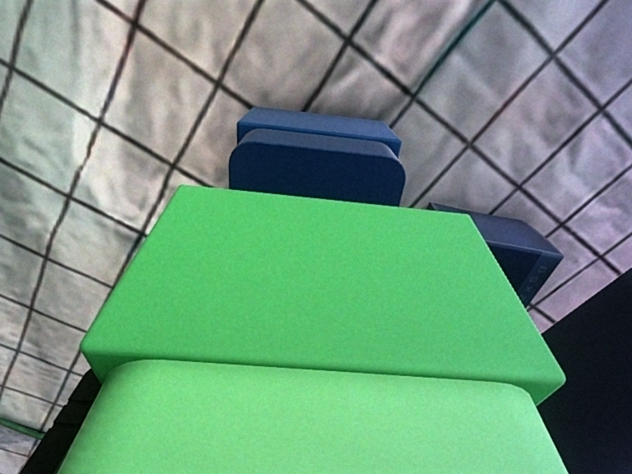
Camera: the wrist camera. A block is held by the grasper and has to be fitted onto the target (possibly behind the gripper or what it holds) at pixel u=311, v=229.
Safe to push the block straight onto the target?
Not yet. Swing the block's back end 9.9 degrees to the near side, pivoting on its leading end. Then slide it straight on.

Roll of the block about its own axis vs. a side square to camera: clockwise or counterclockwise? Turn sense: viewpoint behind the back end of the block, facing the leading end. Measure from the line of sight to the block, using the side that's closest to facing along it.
Clockwise
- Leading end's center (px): (312, 294)
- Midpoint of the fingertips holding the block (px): (309, 368)
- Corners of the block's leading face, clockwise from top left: (178, 182), (470, 213), (393, 362), (206, 349)
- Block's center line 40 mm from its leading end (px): (309, 468)
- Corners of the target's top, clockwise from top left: (227, 137), (413, 158), (375, 299), (229, 287)
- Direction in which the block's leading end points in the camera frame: [0.01, -0.64, 0.77]
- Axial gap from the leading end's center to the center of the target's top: 36.3 mm
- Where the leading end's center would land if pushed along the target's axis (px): (312, 230)
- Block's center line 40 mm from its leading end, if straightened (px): (311, 451)
